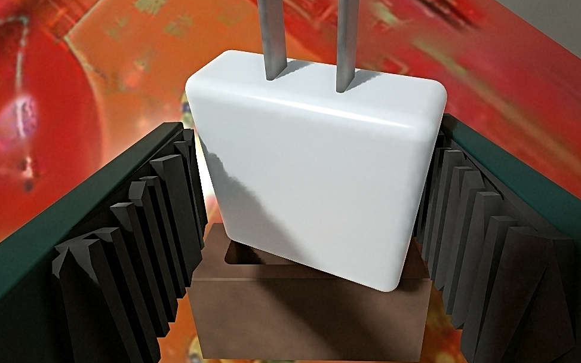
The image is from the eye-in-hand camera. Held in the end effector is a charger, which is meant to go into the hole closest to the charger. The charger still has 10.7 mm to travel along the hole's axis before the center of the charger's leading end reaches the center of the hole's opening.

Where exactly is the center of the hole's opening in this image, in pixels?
x=302, y=246

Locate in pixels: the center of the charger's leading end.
x=314, y=243

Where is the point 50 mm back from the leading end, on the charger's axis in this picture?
x=309, y=52

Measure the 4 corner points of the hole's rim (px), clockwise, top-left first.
x=234, y=230, x=374, y=229, x=382, y=264, x=221, y=264

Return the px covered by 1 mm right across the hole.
3.3

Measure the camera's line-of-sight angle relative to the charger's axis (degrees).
38 degrees

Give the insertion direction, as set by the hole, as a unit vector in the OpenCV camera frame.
[0.04, 0.89, 0.45]

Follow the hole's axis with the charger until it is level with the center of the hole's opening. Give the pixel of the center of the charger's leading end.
x=315, y=276

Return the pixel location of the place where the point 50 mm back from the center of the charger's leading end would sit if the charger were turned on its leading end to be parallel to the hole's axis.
x=309, y=32

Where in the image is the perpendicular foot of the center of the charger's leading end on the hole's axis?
x=301, y=215

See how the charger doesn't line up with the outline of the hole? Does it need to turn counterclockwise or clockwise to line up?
counterclockwise

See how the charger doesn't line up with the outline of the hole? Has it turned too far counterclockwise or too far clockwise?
clockwise

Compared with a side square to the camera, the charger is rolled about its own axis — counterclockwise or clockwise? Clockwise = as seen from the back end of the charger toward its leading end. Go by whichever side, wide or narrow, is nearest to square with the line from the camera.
Clockwise

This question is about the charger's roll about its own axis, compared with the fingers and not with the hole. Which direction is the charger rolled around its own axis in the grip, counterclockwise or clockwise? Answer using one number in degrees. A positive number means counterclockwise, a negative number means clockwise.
-24

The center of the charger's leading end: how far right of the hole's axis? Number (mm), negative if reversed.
3.4

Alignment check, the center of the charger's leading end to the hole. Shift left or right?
Left

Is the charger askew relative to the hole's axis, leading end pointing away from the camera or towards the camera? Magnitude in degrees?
Away, 16 degrees

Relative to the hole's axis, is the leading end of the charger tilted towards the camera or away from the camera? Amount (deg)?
Away, 16 degrees

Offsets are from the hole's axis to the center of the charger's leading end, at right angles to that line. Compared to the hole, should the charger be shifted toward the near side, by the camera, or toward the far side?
Toward the far side, 13.9 mm.

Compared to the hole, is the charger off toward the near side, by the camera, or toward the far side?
Toward the near side, 13.9 mm.
